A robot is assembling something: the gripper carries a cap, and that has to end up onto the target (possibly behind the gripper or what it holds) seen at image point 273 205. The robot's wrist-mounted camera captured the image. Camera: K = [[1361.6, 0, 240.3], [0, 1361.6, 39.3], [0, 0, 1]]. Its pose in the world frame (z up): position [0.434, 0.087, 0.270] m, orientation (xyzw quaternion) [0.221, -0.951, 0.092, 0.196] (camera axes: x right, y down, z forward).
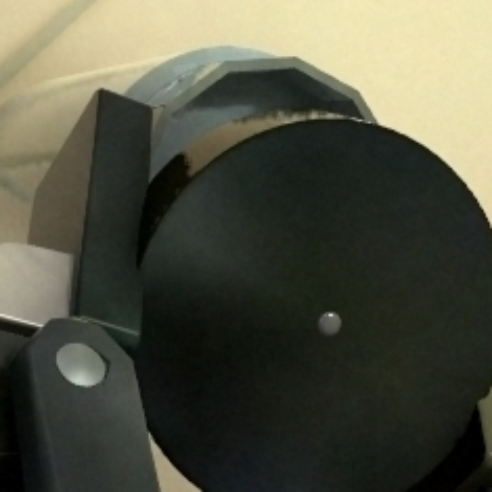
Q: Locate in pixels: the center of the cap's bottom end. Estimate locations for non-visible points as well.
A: (289,297)
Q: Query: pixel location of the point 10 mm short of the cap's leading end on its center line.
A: (320,318)
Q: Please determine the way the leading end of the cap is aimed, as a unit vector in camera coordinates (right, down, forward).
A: [-0.31, -0.05, 0.95]
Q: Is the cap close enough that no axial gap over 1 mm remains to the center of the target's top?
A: No
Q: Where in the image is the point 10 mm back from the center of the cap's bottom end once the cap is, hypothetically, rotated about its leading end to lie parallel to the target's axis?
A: (330,305)
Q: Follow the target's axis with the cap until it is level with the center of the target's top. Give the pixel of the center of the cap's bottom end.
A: (248,289)
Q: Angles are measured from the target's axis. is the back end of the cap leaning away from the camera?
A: no
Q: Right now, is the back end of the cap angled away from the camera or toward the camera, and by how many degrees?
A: Toward the camera, 5 degrees
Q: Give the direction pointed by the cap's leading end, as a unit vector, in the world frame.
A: [-0.04, -0.17, -0.98]
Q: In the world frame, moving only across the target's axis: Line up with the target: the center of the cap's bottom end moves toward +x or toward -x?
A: +x
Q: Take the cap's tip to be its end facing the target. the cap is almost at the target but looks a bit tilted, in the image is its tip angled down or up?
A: its tip is angled up.
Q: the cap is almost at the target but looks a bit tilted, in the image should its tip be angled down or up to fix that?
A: its tip should be angled down.
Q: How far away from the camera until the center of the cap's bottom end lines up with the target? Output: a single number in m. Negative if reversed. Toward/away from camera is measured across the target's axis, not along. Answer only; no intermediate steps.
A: 0.0022
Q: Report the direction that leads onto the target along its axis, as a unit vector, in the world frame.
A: [0.00, 0.00, -1.00]
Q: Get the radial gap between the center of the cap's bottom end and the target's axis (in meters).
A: 0.0109 m
